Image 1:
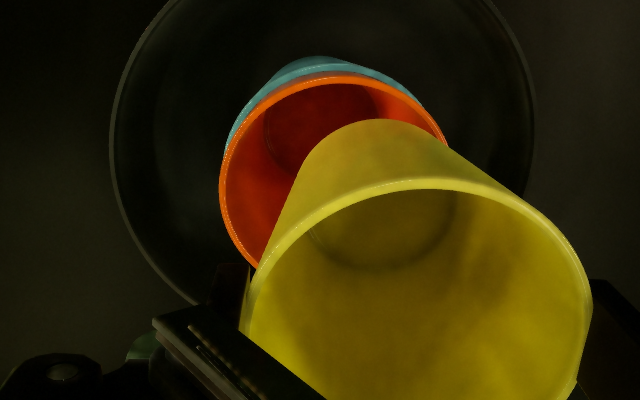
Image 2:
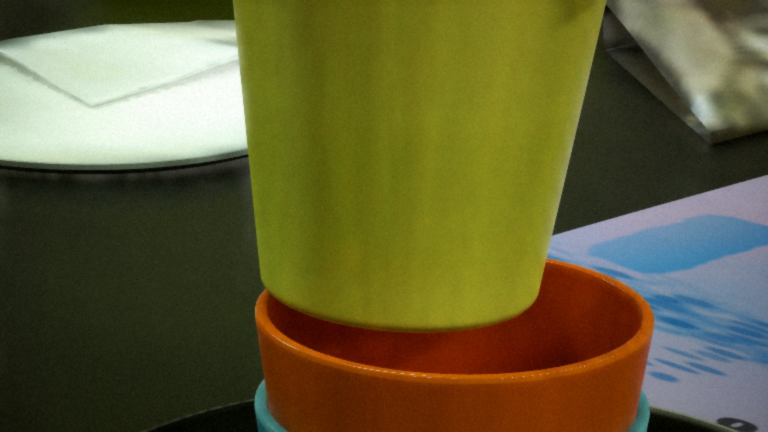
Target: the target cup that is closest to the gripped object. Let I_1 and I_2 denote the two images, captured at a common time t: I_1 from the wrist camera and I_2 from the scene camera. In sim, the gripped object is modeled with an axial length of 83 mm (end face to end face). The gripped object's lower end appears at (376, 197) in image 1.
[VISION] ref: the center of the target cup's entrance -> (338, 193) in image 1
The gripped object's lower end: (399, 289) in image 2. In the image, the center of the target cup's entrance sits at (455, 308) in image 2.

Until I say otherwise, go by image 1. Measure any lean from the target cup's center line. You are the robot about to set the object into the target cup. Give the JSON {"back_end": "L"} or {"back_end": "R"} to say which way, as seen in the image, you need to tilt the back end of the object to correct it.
{"back_end": "R"}
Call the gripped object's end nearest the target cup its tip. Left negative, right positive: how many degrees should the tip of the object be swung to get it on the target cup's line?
-2°
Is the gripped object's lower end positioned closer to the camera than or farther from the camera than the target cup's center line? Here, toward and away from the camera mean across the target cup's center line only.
farther
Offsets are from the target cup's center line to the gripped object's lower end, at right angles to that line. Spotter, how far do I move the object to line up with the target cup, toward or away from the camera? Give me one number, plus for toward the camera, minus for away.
+5.0 mm
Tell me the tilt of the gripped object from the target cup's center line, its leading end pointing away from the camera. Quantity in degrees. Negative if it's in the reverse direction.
-1
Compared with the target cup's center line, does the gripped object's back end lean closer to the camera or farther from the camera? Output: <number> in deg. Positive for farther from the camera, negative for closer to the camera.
1
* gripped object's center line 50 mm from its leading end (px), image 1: (396, 271)
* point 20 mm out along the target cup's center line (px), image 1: (344, 217)
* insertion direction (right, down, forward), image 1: [-0.07, -0.37, 0.93]
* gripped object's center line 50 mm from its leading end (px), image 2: (414, 43)
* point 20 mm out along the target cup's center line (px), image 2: (457, 210)
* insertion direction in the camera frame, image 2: [-0.02, 0.95, 0.30]
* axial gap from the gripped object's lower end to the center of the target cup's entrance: 1.5 mm
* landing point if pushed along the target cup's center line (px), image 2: (399, 296)
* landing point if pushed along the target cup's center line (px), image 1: (376, 196)
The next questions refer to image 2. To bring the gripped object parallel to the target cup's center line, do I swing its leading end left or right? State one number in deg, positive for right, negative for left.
2
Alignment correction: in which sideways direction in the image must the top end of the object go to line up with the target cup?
Left
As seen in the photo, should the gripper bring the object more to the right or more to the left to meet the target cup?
It should bring it more to the right.
